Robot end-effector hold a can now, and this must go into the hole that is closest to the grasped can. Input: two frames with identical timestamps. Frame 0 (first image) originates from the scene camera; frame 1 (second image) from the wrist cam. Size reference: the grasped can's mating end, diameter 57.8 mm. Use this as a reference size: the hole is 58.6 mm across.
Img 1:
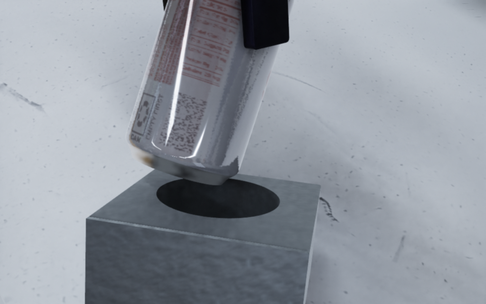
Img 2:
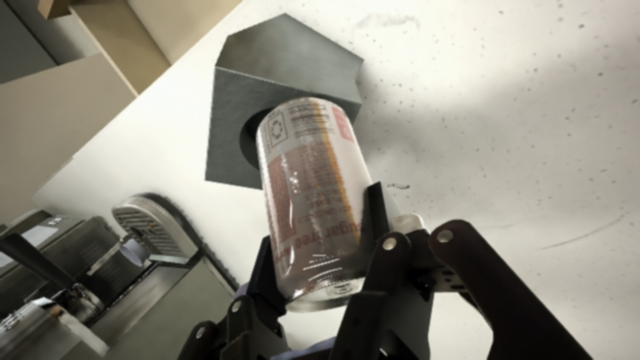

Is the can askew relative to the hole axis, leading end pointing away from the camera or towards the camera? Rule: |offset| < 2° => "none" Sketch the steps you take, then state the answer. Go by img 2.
Leading end at (301, 125)
50 mm back along its center line: (318, 192)
If it were straight, that would be at (303, 179)
The difference has a component of 16.5 px away from the camera
At about 1.38 px/mm, that's 16.5 / 1.38 = 12.0 mm
Its back end leans asin(12.0 / 50) = 14° that way, so its leading end points towards the camera
Answer: Towards

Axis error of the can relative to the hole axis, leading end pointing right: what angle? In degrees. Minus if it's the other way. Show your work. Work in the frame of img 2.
Leading end at (301, 125)
50 mm back along its center line: (318, 192)
If it were straight, that would be at (303, 179)
The difference has a component of 15.8 px right
At about 1.9 px/mm, that's 15.8 / 1.9 = 8.3 mm
Its back end leans asin(8.3 / 50) = 10° that way, so its leading end points left
Answer: -10

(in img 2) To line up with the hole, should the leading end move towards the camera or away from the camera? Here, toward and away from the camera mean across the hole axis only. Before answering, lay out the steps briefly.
Img 2: leading end at (301, 125), hole at (283, 144)
Img 1: leading end at (177, 170), hole at (218, 195)
Let g be the gap along the axis, d the offset away from img 2's camera, and s the offset to the right in img 2
s ≈ 11.7 mm
In img 2 it looks -12.7 mm out along the axis: 0.59 g + 0.8 d - 0.04 s = -12.7
In img 1 it looks 10.7 mm out along the axis: 0.95 g + 0.01 d + 0.32 s = 10.7
Solving: g = 7.5 mm, d = -20.9 mm
Answer: Away
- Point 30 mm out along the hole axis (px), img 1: (223, 134)
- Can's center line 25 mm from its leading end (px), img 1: (192, 122)
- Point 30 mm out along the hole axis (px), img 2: (282, 173)
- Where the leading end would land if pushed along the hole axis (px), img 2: (300, 118)
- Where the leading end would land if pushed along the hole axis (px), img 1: (176, 185)

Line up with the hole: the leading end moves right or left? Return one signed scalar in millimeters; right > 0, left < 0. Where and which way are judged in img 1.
20.7

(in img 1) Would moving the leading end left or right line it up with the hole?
Right
